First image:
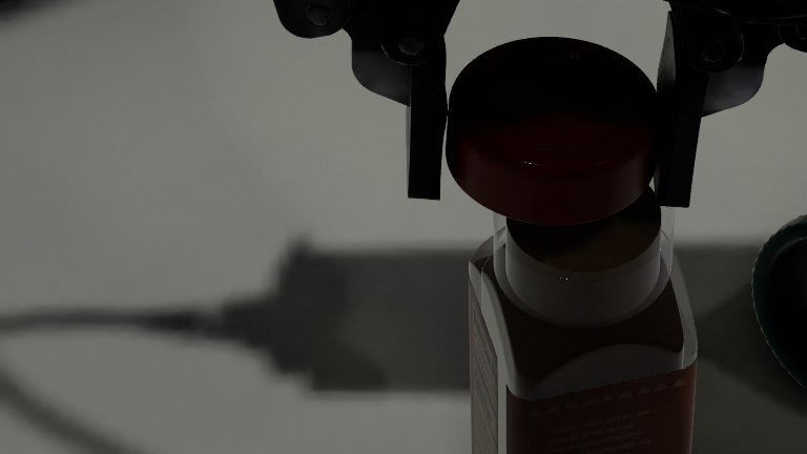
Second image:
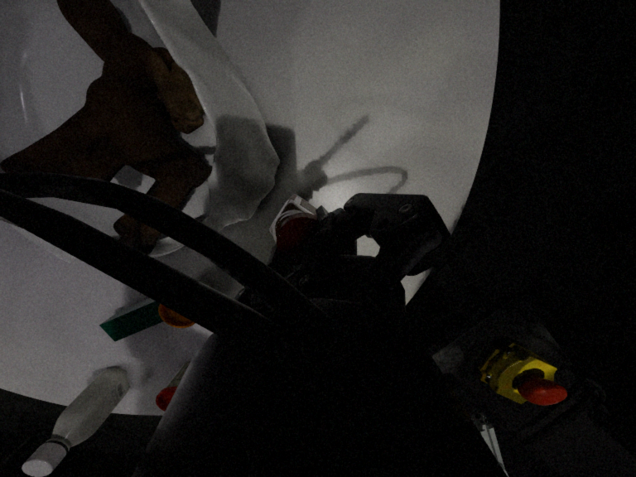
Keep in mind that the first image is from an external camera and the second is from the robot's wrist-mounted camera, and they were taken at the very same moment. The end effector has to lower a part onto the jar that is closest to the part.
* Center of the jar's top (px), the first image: (584, 214)
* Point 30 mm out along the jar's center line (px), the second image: (290, 243)
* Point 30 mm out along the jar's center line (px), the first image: (585, 113)

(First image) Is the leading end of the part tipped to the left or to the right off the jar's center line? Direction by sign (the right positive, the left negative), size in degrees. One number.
-3

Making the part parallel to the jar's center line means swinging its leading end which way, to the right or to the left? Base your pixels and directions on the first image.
Right
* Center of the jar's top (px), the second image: (293, 232)

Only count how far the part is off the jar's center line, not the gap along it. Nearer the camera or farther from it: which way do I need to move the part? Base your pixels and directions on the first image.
Nearer the camera.

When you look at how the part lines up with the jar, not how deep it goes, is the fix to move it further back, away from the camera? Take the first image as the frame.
No
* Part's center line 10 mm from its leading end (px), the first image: (553, 119)
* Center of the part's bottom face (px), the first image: (550, 154)

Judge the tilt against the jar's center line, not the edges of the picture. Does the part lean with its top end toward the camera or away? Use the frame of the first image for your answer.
away

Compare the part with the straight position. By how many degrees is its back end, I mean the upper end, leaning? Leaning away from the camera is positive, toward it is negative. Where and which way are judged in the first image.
+4°
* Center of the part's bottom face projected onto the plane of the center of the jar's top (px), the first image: (550, 189)
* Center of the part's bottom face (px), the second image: (303, 236)
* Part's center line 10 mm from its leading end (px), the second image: (303, 241)

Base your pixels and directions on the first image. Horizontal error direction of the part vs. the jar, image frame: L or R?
L

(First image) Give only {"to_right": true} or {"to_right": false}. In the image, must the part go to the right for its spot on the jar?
{"to_right": true}
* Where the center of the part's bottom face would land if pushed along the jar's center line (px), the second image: (303, 233)

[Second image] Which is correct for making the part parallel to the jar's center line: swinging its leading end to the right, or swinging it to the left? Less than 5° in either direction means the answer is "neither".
neither
